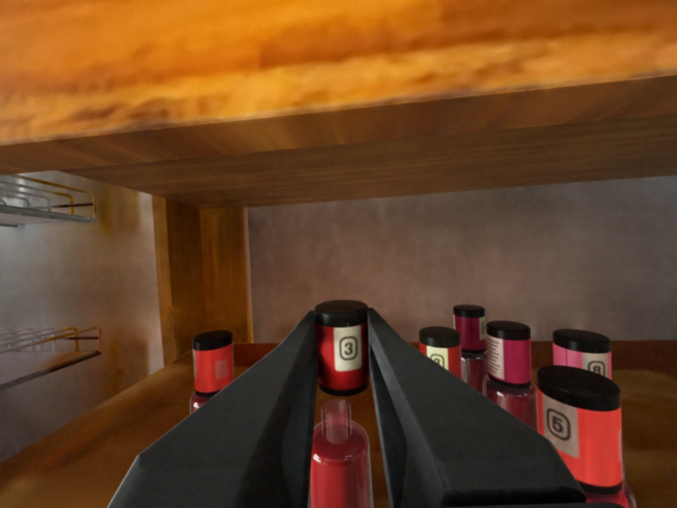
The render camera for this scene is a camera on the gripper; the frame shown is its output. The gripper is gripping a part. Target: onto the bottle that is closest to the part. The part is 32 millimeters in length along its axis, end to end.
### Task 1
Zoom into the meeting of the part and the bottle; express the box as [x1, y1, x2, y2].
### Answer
[200, 270, 420, 490]
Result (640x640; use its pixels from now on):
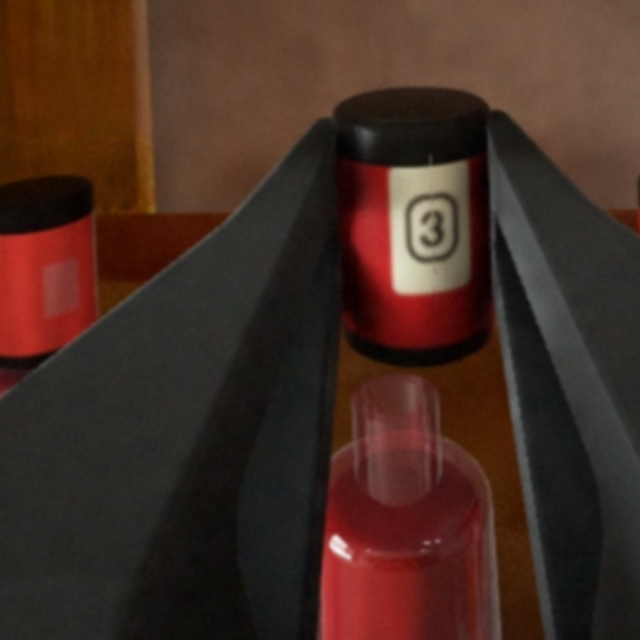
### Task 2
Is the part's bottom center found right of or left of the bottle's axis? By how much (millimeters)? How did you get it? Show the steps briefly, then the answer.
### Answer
Bottom at (418, 323), bottle at (395, 397)
Gap along the axis ≈ 14.4 mm
Pushed straight on, it lands at (422, 423)
Its miss has a component of 26.3 px right
Scale that way ≈ 6.82 px/mm
Offset = 26.3 / 6.82 = 3.9 mm
Answer: Right, 3.9 mm
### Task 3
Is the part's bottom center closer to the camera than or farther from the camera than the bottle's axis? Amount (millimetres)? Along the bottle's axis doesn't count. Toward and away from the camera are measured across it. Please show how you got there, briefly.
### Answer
Bottom at (418, 323), bottle at (395, 397)
Gap along the axis ≈ 14.4 mm
Pushed straight on, it lands at (422, 423)
Its miss has a component of 27.6 px closer to the camera
Scale that way ≈ 4.03 px/mm
Offset = 27.6 / 4.03 = 6.8 mm
Answer: Closer, 6.8 mm
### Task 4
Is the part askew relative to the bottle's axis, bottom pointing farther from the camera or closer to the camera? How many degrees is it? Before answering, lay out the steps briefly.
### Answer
Bottom at (418, 323)
30 mm back along its center line: (411, 115)
If it were straight, that would be at (409, 113)
The difference has a component of 2.3 px closer to the camera
At about 1.56 px/mm, that's 2.3 / 1.56 = 1.5 mm
Its rear end leans asin(1.5 / 30) = 3° that way, so its bottom points farther from the camera
Answer: Farther, 3°
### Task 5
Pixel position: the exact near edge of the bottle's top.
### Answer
(395, 423)
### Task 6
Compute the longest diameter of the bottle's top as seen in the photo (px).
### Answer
87 px
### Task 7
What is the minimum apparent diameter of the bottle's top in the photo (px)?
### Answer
50 px
